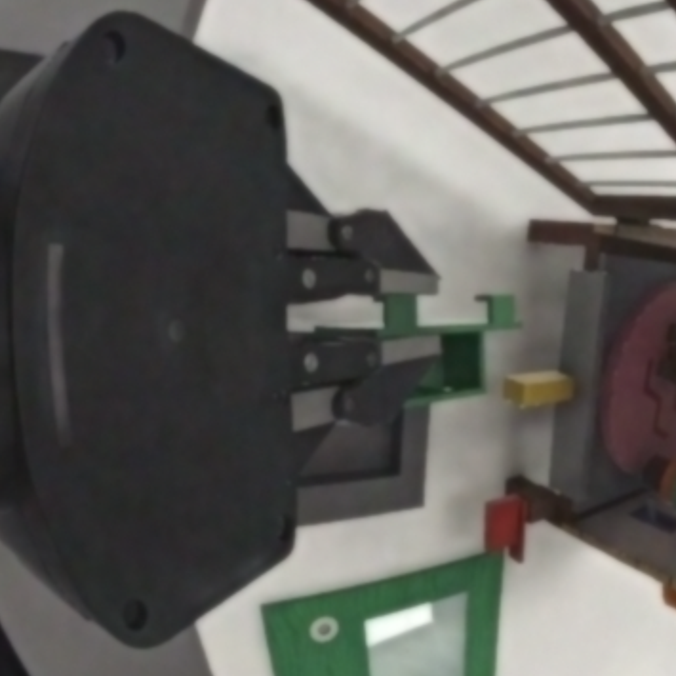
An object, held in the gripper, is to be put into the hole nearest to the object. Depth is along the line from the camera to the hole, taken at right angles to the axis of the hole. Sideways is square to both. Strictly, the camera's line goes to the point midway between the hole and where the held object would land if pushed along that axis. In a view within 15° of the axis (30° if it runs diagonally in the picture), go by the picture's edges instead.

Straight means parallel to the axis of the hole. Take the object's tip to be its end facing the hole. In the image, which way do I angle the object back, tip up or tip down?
Tip up
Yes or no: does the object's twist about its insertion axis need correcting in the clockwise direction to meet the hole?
Yes
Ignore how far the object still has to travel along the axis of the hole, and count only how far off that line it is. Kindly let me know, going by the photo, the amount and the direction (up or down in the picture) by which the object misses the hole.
Up, 43.4 mm
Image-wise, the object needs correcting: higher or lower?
Lower
